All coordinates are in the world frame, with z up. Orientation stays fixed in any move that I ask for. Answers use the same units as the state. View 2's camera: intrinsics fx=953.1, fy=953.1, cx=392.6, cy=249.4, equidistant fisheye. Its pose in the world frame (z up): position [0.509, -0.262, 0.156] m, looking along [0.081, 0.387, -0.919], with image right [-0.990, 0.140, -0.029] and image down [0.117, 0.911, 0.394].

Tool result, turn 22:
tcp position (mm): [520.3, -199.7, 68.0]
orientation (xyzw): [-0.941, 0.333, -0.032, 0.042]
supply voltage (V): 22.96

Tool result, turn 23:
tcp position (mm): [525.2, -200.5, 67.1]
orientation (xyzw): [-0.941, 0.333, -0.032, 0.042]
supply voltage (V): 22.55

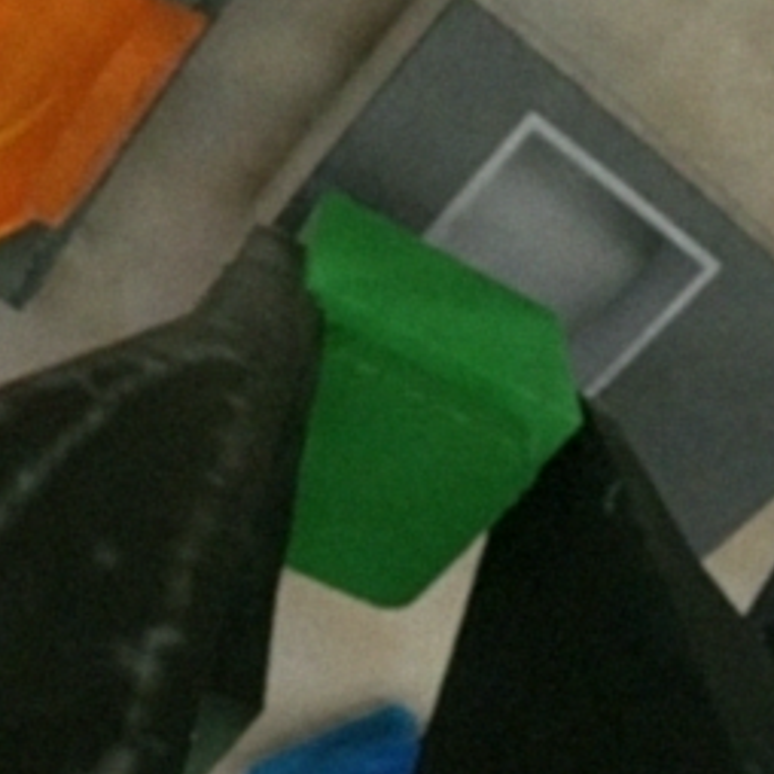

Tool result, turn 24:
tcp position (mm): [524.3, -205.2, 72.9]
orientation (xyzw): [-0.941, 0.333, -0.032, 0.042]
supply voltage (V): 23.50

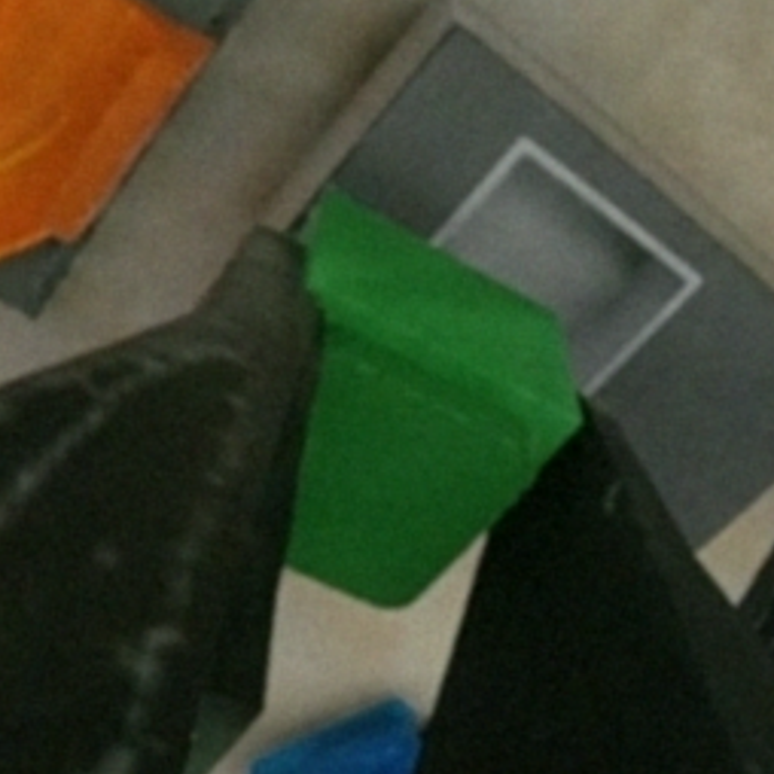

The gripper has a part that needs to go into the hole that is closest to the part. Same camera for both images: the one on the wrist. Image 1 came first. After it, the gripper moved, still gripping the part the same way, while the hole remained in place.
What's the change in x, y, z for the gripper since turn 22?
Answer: [4.0, -5.5, 4.9]

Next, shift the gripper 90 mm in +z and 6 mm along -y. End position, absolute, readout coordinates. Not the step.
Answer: [524.3, -211.2, 162.9]
